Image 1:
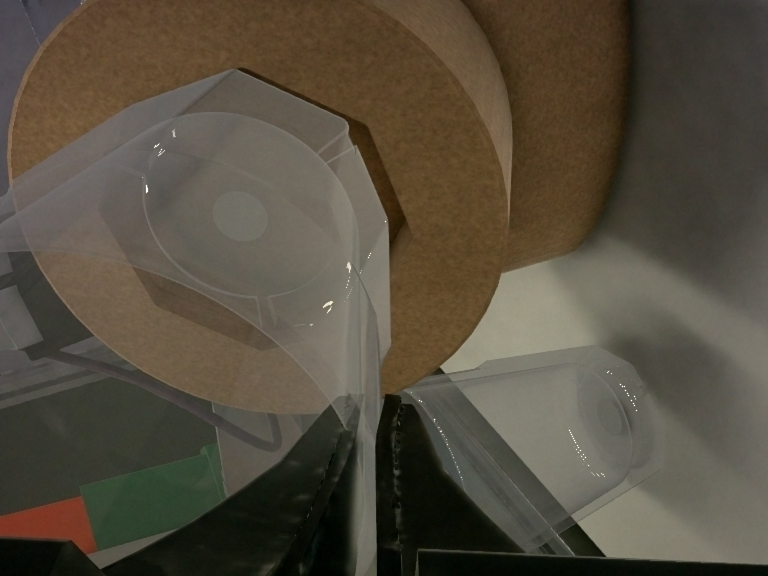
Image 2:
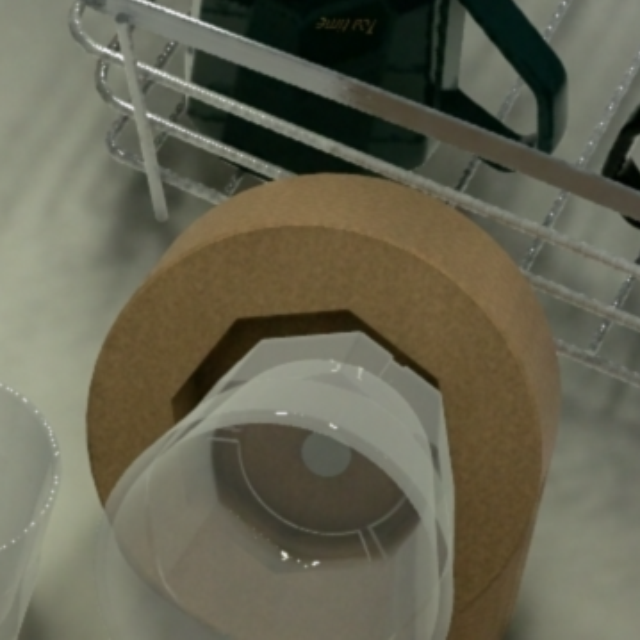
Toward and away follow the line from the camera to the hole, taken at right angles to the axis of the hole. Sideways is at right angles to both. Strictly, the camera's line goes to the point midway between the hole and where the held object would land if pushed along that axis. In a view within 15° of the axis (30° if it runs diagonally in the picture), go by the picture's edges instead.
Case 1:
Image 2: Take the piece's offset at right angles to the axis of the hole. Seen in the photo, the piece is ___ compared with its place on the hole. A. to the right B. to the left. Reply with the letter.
A
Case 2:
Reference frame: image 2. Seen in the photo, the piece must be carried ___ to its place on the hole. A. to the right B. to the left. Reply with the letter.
B
